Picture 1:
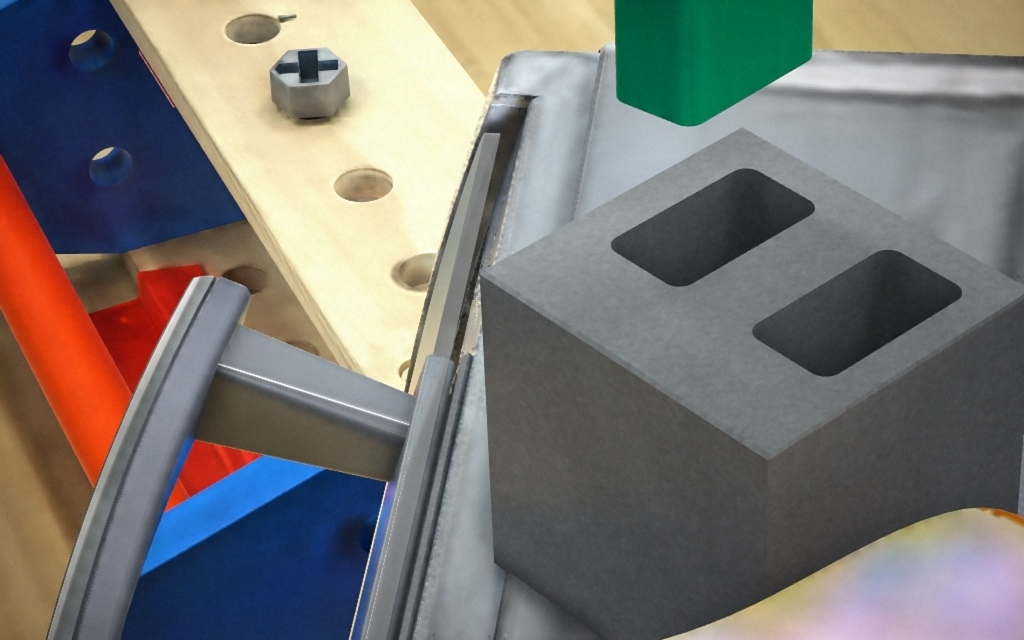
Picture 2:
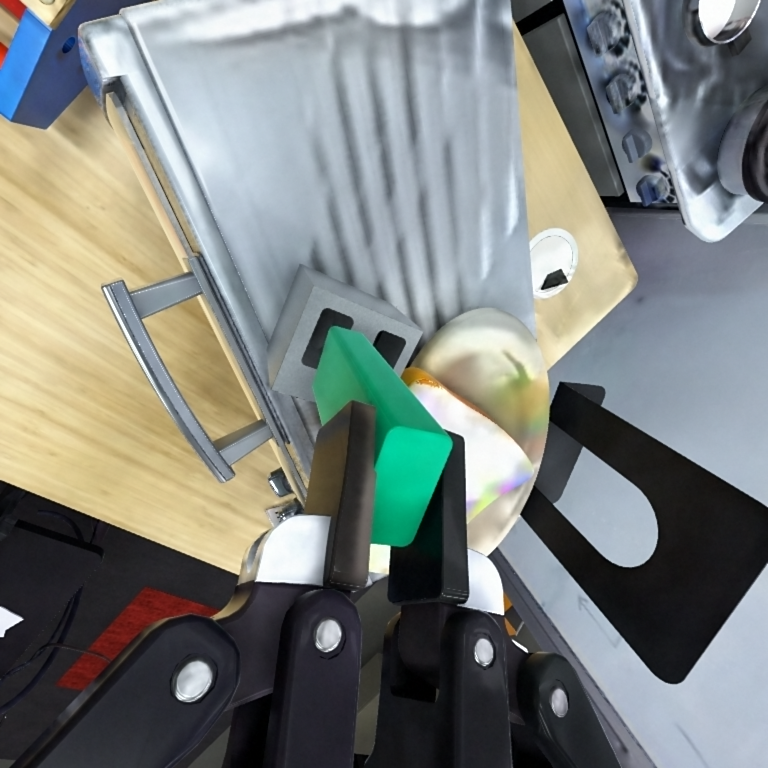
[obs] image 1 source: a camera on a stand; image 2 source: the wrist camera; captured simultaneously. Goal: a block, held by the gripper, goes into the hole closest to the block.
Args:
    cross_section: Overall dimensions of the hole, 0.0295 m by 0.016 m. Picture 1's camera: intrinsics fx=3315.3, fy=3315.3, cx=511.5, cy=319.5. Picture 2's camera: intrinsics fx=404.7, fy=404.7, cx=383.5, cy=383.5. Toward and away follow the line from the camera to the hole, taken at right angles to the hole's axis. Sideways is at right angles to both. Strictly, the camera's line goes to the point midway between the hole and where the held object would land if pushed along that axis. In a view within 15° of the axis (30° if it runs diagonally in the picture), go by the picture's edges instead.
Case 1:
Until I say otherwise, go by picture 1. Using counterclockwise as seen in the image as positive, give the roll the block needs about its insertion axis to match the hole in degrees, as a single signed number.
-6
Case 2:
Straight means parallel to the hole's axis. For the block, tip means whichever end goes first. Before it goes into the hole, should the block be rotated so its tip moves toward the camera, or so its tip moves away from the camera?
It should be rotated so its tip moves away from the camera.
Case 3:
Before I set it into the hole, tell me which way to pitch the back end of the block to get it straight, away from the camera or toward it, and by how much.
Toward the camera by 5°
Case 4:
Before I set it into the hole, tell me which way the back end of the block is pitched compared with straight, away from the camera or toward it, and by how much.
Away from the camera by 5°
